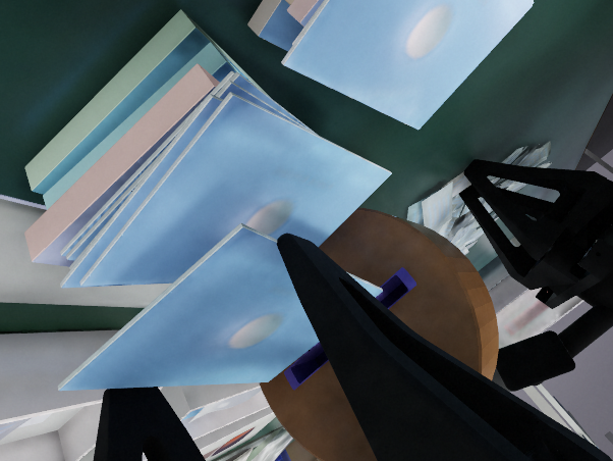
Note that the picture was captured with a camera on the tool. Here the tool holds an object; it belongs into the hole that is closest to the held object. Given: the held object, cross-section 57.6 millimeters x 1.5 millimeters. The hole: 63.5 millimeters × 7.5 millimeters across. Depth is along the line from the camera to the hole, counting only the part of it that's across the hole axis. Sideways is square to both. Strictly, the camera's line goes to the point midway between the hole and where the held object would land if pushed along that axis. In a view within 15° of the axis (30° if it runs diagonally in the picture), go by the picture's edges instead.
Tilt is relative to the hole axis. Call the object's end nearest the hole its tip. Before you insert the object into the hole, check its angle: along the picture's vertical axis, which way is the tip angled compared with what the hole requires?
Down
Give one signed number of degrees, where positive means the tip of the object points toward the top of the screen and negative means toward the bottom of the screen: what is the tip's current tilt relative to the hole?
-9.5
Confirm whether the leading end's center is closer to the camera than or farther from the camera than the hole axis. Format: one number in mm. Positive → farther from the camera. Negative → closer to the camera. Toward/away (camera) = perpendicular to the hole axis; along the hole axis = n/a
0.6
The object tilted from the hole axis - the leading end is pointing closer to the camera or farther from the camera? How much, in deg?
4.8° farther
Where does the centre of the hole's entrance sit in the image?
(345, 331)
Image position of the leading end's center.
(323, 336)
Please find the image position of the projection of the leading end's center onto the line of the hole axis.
(324, 337)
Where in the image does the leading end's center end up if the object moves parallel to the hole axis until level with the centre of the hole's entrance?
(344, 330)
